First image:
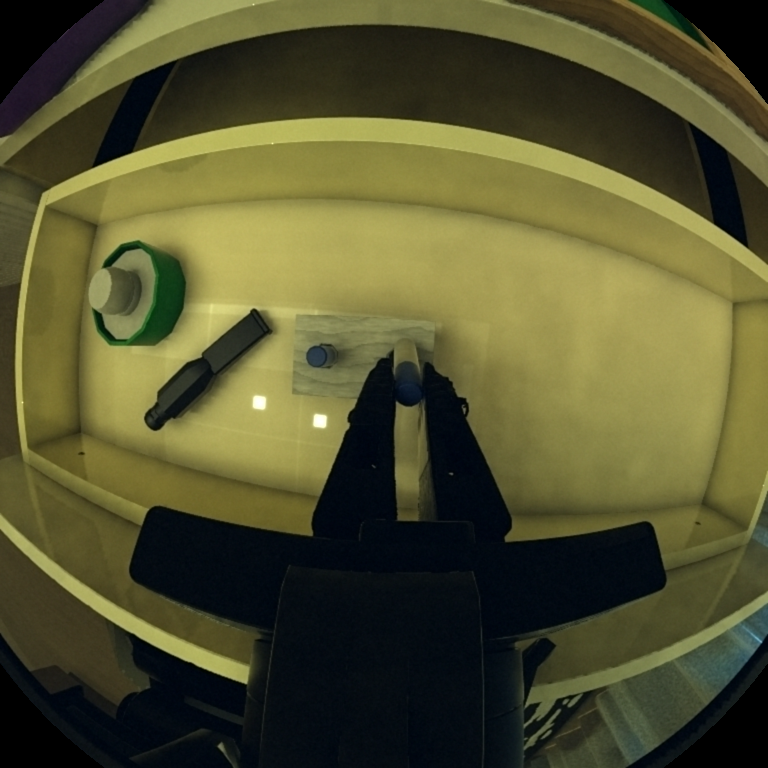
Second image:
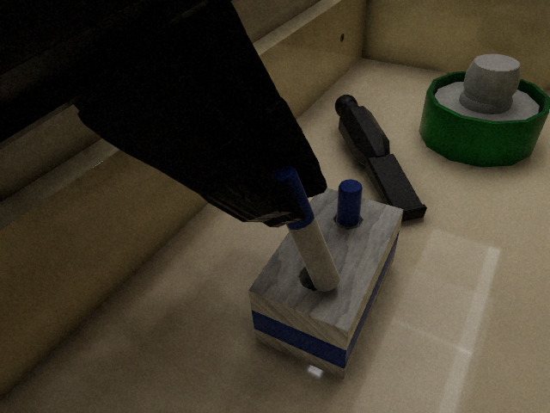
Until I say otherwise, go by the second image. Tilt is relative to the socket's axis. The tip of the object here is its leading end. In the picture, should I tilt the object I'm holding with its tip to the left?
Yes

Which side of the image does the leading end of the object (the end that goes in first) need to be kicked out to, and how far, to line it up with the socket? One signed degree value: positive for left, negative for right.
18.9°

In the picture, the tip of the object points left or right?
right

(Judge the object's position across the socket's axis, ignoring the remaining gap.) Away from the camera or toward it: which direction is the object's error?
Toward the camera.

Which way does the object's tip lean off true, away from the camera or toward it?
Toward

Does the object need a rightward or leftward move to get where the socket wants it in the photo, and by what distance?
Leftward, 4 mm

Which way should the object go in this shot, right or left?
It should go left.

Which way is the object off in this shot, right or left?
It's off to the right.
